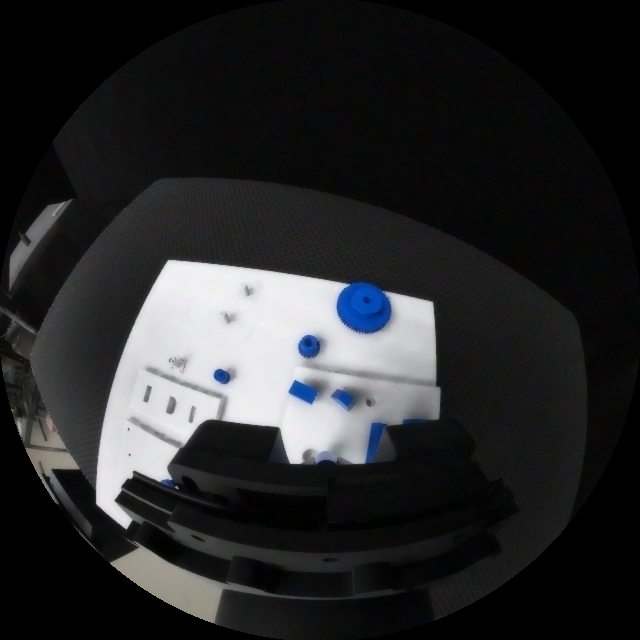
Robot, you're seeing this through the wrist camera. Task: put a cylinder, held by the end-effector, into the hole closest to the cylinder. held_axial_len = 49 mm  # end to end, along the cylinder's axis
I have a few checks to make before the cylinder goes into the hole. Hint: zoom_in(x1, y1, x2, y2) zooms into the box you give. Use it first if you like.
zoom_in(270, 400, 370, 500)
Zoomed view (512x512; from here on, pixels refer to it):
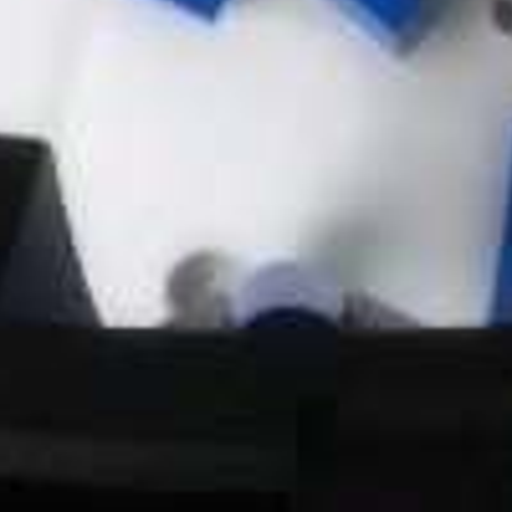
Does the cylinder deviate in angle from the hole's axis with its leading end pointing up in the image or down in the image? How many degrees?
Down, 0.7°
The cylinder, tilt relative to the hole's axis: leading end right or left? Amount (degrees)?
Right, 3.5°
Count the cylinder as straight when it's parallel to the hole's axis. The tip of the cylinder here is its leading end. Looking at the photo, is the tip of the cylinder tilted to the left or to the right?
To the right.
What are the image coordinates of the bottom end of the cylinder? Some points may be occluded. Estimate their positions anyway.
x=285, y=306
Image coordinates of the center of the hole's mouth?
x=214, y=294
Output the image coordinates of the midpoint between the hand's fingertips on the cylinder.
x=281, y=316
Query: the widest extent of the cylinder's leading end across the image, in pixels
99 px
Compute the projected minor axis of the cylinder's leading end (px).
91 px
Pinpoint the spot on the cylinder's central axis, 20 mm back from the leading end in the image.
x=286, y=327
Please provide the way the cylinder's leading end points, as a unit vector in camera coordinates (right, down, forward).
[0.01, 0.45, 0.89]
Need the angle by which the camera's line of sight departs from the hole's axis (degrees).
9.3°
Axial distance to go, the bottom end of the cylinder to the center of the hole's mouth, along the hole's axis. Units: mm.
Unclear from nearly end-on: about 5 to 26 mm. A look from the side would help.
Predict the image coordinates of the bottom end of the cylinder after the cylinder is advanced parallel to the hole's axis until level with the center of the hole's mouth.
x=280, y=295
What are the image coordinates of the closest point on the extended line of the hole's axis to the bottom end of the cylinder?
x=215, y=305
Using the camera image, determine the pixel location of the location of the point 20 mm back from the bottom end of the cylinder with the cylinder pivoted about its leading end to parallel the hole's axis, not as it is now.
x=295, y=328
